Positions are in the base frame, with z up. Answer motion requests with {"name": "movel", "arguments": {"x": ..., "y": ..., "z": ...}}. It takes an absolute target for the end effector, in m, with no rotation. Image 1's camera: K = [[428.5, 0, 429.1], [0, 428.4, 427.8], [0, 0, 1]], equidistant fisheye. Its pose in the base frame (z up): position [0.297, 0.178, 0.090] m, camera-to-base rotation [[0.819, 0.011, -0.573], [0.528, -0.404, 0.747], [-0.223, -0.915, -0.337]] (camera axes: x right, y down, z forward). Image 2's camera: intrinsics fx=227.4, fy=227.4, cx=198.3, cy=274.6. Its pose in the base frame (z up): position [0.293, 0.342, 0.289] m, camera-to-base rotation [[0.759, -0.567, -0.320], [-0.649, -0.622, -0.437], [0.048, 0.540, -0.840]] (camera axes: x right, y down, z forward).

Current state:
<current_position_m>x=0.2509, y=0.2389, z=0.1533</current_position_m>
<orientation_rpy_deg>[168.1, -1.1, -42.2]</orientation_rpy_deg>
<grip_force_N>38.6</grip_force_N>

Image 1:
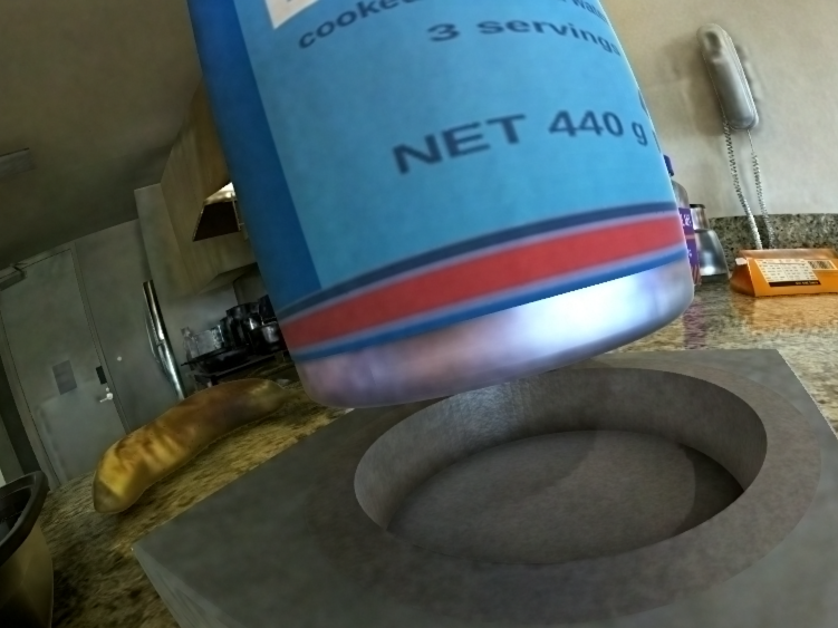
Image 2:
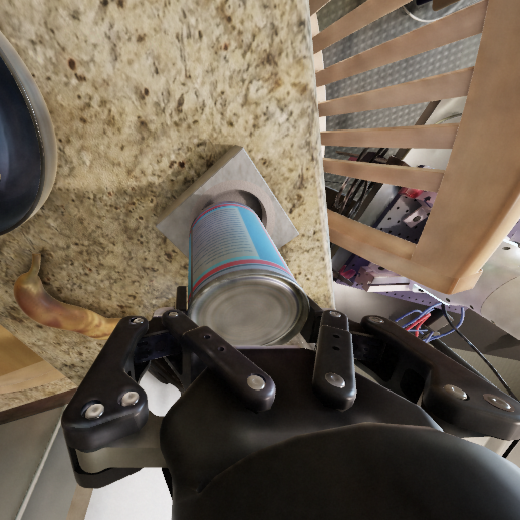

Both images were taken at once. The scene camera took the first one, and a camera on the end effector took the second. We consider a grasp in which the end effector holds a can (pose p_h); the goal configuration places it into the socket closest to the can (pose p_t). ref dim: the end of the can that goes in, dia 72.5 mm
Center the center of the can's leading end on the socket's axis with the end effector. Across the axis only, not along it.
{"name": "movel", "arguments": {"x": 0.2609, "y": 0.2354, "z": 0.1533}}
